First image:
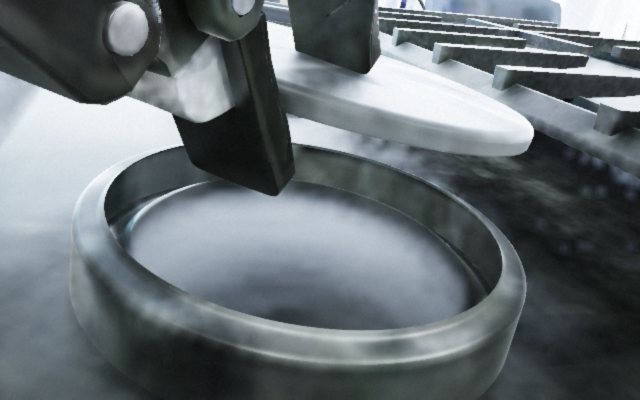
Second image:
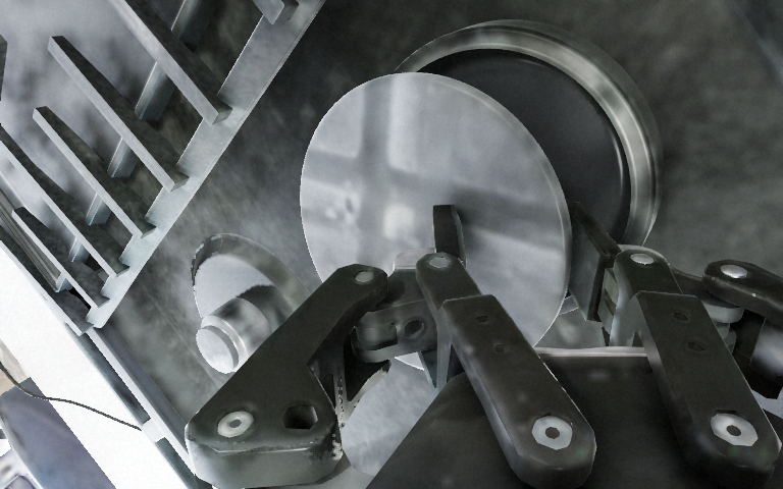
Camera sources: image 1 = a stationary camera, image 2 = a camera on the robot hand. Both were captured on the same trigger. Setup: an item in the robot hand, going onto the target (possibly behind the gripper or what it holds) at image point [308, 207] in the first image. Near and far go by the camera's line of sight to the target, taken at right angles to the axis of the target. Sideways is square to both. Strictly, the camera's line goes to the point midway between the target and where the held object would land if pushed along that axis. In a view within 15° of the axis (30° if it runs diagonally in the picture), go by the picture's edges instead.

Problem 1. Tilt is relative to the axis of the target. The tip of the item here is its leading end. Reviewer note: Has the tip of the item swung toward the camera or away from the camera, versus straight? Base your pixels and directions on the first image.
The tip has swung 2° toward the camera.
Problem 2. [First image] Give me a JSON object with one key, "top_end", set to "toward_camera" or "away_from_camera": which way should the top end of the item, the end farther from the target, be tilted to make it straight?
{"top_end": "toward_camera"}
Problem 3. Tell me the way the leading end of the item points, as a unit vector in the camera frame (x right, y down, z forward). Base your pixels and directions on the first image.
[-0.27, 0.89, 0.37]
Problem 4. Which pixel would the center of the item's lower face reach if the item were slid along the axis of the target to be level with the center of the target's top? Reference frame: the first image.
(308, 192)
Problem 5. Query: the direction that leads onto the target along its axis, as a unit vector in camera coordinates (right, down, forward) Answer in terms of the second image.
[0.53, -0.41, 0.74]
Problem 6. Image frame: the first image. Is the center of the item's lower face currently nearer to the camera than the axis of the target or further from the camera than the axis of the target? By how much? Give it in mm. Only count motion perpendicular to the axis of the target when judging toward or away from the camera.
further, 11.4 mm
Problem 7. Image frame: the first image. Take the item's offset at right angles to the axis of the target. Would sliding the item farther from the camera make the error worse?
Yes
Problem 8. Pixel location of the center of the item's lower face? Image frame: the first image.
(328, 79)
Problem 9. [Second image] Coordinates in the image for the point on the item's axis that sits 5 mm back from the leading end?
(411, 237)
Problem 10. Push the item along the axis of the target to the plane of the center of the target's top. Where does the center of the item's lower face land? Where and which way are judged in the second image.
(459, 199)
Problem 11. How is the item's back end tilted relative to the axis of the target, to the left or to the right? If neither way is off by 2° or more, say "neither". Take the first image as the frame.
right
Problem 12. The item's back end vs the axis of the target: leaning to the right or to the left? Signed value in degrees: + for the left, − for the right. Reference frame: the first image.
-6
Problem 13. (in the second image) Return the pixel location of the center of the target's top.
(483, 192)
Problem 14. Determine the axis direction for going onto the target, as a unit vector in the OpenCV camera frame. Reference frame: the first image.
[-0.17, 0.90, 0.40]
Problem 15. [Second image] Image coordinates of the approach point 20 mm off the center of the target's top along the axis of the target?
(461, 210)
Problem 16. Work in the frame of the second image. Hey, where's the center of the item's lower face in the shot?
(419, 232)
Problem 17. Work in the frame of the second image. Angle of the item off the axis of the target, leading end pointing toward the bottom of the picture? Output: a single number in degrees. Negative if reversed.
6
